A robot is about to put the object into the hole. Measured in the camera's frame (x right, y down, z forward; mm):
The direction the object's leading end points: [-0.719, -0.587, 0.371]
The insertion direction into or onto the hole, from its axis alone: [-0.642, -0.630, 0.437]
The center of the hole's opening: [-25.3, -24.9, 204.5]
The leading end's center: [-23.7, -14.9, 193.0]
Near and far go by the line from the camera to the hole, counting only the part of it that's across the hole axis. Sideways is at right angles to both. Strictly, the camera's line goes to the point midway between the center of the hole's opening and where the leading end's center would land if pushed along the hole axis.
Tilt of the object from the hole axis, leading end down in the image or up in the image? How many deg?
Down, 5°

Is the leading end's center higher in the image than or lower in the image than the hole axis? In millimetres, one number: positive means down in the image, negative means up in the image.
6.2

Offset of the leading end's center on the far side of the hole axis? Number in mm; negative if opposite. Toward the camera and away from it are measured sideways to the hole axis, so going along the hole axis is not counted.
-6.7

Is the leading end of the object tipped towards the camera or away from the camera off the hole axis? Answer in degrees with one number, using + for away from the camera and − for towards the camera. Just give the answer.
-4
